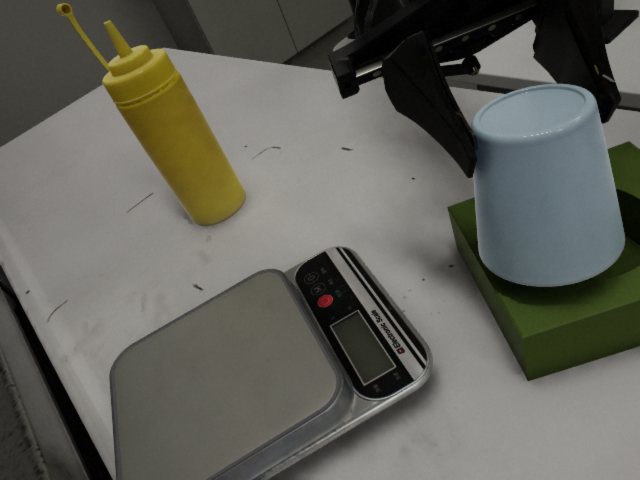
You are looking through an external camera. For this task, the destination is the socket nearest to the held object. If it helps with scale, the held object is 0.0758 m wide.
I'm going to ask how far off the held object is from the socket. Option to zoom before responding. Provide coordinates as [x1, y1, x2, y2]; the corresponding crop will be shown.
[270, 40, 640, 410]
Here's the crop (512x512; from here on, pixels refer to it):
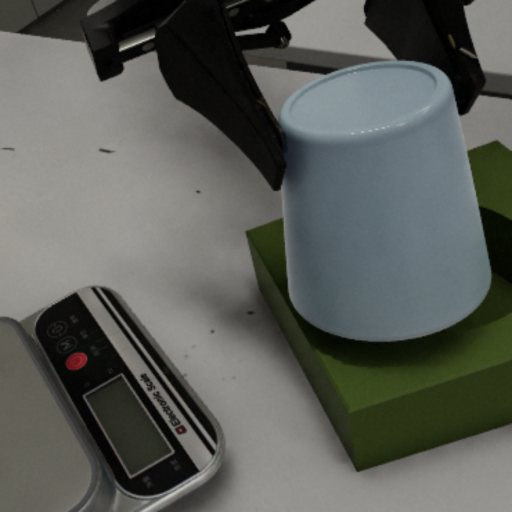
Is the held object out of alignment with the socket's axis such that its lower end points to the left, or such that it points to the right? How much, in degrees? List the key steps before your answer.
Lower end at [383, 277]
50 mm back along its center line: [369, 172]
If it were straight, that would be at [376, 180]
The difference has a component of 6.8 px to the left
At about 3.0 px/mm, that's 6.8 / 3.0 = 2.3 mm
Its top leans asin(2.3 / 50) = 3° that way, so its lower end points to the right
Final answer: right, 3 degrees
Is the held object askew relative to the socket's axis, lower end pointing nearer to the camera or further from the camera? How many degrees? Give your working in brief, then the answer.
If it were straight, the held object would be seen about 45° from end-on
It's seen about 51° from end-on
Its top leans 51 - 45 = 6° further from the camera, so its lower end points nearer to the camera
Final answer: nearer, 6 degrees
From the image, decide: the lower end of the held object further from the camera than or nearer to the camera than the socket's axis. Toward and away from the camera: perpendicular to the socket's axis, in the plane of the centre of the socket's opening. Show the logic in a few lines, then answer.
Lower end at [383, 277], socket at [427, 261]
Gap along the axis ≈ 12.7 mm
Pushed straight in, it lands at [385, 298]
Its miss has a component of 36.4 px nearer to the camera
Scale that way ≈ 1.69 px/mm
Offset = 36.4 / 1.69 = 21.5 mm
Final answer: nearer
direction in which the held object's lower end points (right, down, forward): [0.34, 0.77, 0.53]
